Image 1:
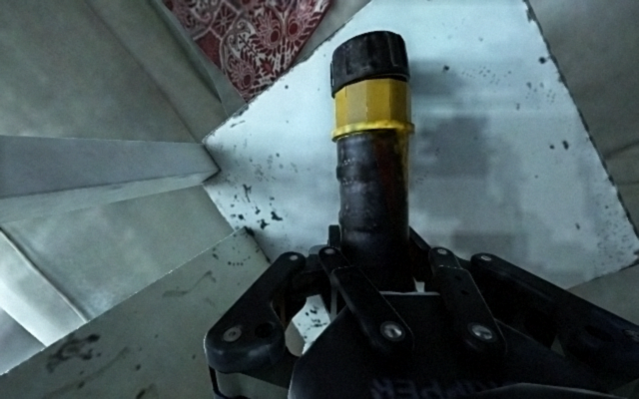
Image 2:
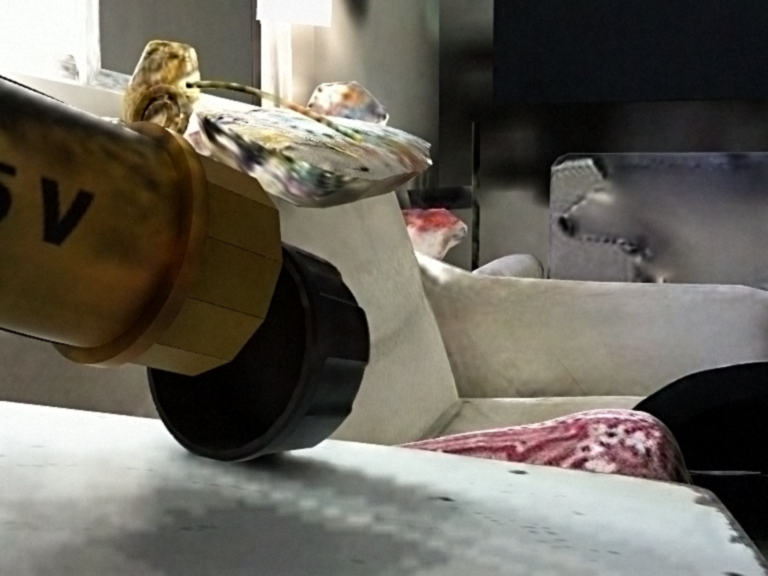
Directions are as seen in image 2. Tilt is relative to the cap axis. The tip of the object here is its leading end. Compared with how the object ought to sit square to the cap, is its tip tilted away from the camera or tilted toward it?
Toward it

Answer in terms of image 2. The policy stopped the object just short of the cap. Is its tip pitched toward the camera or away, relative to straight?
Its tip is pitched toward the camera.

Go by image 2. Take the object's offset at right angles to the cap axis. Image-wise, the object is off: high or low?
High

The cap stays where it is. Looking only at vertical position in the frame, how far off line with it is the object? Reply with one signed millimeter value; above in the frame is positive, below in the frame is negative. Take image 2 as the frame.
+15 mm

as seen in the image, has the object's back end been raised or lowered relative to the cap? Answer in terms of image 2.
it's been raised.

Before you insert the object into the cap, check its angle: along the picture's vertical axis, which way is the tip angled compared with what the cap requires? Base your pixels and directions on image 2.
Down
